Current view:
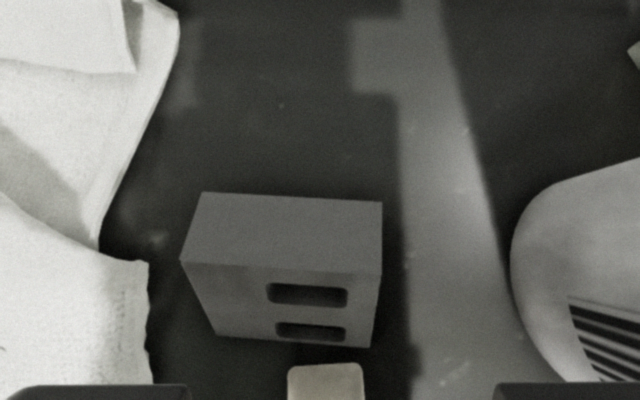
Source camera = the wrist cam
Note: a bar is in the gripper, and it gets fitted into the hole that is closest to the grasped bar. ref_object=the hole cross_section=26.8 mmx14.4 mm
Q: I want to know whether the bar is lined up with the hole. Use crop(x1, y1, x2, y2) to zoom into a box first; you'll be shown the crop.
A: crop(260, 190, 470, 400)
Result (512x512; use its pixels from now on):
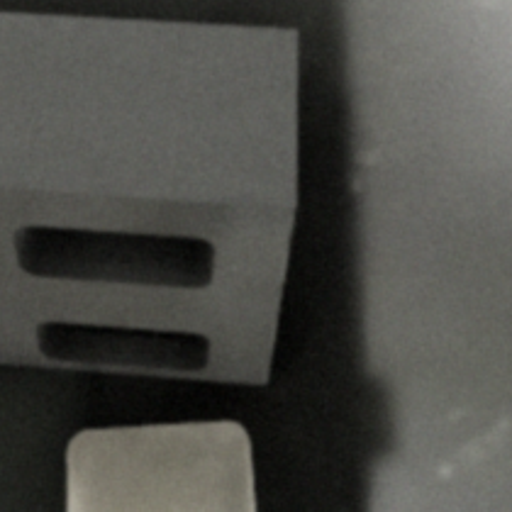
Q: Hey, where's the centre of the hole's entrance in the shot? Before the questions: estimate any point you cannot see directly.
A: (122, 347)
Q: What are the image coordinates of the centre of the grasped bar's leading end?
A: (159, 429)
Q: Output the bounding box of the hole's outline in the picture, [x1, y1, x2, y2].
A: [32, 320, 210, 372]
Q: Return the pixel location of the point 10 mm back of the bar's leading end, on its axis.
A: (163, 505)
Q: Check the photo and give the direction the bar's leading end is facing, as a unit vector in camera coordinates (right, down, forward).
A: [-0.05, -0.86, 0.51]
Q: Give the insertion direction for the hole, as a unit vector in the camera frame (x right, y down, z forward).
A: [0.09, -0.77, 0.63]
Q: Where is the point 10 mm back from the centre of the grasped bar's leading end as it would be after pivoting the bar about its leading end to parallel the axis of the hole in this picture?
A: (153, 502)
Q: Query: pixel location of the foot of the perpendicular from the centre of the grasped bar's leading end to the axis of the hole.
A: (113, 432)
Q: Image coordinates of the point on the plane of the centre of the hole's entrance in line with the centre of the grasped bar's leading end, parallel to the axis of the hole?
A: (166, 342)
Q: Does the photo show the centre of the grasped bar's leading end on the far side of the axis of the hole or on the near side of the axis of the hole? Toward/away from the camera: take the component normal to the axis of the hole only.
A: near side
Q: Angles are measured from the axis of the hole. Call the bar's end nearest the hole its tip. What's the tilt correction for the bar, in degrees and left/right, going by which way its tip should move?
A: 8.6° right
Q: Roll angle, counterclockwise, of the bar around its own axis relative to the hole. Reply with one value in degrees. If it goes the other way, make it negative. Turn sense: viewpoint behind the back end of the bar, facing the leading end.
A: 5.1
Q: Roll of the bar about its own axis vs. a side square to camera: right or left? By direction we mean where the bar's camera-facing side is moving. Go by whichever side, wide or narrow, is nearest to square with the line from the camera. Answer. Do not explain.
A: left
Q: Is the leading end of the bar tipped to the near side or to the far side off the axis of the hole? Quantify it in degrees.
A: near side, 8.6 degrees
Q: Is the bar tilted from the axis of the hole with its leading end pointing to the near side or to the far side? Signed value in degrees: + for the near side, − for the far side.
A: 8.6
